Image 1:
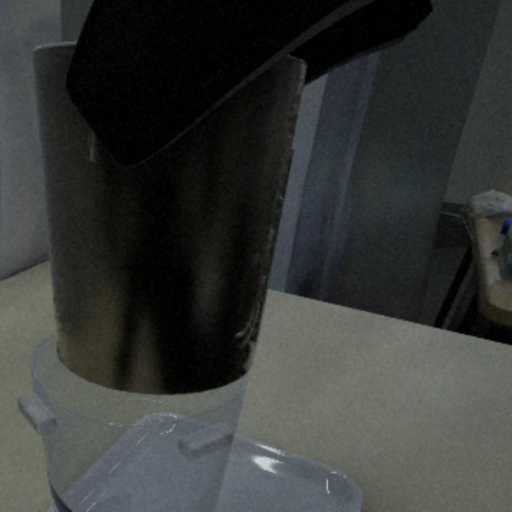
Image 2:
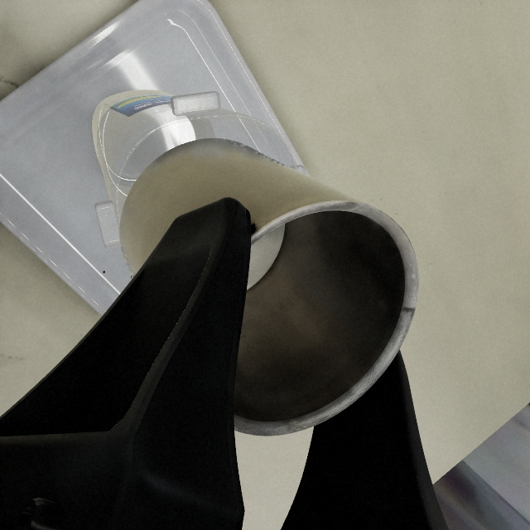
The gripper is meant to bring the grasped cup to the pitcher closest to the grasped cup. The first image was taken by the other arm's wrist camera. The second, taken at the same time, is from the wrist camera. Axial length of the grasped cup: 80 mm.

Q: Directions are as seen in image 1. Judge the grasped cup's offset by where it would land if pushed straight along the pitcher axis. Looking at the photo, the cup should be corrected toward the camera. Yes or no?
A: No
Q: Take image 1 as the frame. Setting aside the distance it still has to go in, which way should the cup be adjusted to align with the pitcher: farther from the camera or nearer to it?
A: Farther
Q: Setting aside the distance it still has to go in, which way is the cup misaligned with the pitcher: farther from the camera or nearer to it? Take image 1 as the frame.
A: Nearer
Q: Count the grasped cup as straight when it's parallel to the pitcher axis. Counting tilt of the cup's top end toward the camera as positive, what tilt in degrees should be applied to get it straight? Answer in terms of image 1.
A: 3.8°
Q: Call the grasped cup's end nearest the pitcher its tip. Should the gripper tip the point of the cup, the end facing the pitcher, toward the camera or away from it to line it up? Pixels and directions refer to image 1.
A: Away from it
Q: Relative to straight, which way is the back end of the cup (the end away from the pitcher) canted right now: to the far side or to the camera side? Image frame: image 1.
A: Far side
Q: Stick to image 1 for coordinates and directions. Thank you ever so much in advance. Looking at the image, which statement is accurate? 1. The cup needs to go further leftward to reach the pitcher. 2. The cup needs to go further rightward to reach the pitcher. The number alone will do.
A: 1
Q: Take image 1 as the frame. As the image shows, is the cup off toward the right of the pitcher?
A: Yes
